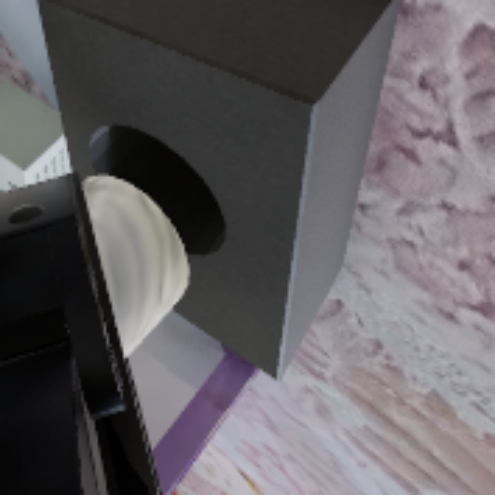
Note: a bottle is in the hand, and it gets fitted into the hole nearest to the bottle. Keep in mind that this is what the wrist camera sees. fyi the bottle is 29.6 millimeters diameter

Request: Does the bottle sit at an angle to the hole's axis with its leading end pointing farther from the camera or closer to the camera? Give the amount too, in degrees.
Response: farther, 5°
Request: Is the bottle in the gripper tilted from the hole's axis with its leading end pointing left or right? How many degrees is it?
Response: right, 6°
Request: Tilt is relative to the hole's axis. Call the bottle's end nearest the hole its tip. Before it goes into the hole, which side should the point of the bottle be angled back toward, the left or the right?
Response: It should be angled back toward the left.
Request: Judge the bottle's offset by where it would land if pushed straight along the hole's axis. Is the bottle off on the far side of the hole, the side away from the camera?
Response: Yes
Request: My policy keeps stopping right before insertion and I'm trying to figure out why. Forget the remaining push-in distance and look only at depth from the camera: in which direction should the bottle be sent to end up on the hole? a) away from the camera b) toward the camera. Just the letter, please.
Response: b
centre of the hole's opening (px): (153, 191)
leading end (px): (136, 232)
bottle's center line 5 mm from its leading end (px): (120, 247)
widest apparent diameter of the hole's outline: 170 px
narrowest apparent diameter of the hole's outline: 81 px
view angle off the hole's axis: 61°
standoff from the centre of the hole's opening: 8.6 mm
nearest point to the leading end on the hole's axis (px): (128, 219)
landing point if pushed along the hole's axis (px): (160, 204)
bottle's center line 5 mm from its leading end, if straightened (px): (121, 249)
